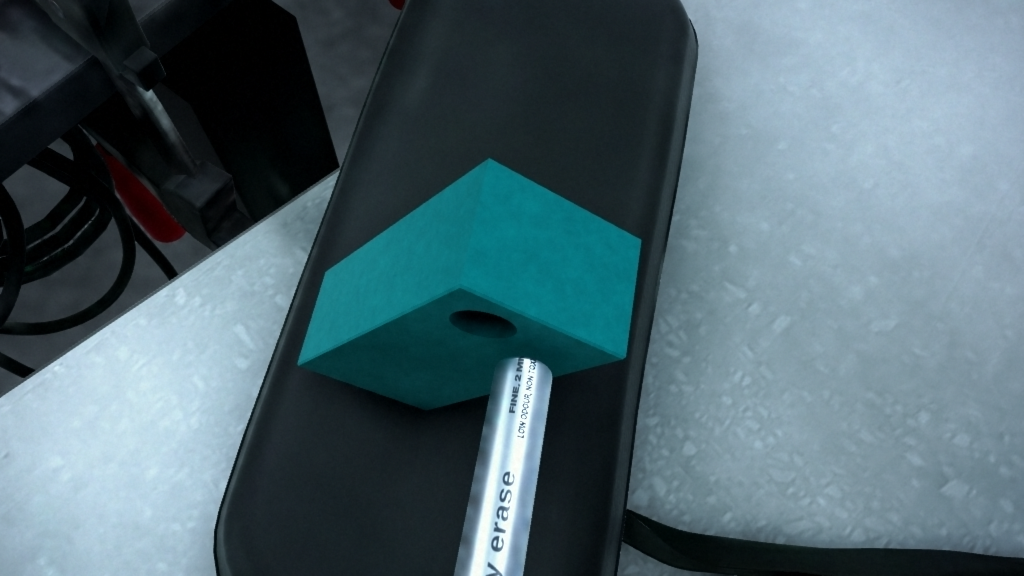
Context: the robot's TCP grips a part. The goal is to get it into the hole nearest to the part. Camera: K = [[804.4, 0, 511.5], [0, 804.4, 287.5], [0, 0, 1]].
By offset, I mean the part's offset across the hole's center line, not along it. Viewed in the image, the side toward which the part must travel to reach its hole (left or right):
Left
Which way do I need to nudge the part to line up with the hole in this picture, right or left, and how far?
Left, 8.8 mm
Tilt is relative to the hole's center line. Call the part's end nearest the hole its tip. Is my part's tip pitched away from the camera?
Yes.
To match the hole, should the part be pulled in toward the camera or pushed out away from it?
Pulled in
